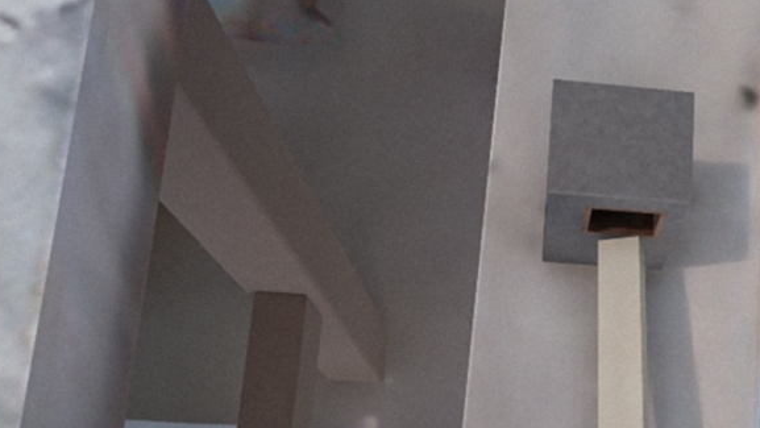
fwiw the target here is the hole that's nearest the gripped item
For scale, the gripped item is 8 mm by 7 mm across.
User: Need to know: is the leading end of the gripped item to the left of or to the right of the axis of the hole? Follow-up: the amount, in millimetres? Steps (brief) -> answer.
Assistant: Leading end at (621, 248), hole at (623, 222)
Gap along the axis ≈ 3.3 mm
Pushed straight in, it lands at (622, 232)
Its miss has a component of 0.6 px to the left
Scale that way ≈ 5.13 px/mm
Offset = 0.6 / 5.13 = 0.1 mm
Answer: 0.1 mm left
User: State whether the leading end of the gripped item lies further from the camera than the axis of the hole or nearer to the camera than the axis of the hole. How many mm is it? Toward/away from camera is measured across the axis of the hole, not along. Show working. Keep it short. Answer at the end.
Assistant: Leading end at (621, 248), hole at (623, 222)
Gap along the axis ≈ 3.3 mm
Pushed straight in, it lands at (622, 232)
Its miss has a component of 9.4 px further from the camera
Scale that way ≈ 1.83 px/mm
Offset = 9.4 / 1.83 = 5.1 mm
Answer: 5.1 mm further
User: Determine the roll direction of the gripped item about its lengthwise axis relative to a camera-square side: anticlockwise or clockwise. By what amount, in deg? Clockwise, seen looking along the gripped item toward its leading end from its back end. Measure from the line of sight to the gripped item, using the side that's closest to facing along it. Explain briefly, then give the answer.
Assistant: Across its leading end, its midline runs from (601, 250) to (641, 246)
Square to the camera, that would run from (601, 248) to (641, 248)
So it's rolled about 10° anticlockwise
Answer: 10 degrees anticlockwise
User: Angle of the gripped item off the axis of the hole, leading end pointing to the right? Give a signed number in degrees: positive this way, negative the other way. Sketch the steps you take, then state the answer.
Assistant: Leading end at (621, 248)
30 mm back along its center line: (623, 385)
If it were straight, that would be at (615, 397)
The difference has a component of 7.6 px to the right
At about 5.35 px/mm, that's 7.6 / 5.35 = 1.4 mm
Its back end leans asin(1.4 / 30) = 3° that way, so its leading end points to the left
Answer: -3
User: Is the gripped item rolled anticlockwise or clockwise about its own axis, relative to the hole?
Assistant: Anticlockwise
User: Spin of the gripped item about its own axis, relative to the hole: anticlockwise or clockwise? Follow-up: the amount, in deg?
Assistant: 16 degrees anticlockwise
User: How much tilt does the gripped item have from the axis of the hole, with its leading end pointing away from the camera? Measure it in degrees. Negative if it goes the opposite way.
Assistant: 14
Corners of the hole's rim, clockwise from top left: (591, 208), (661, 214), (653, 236), (587, 231)
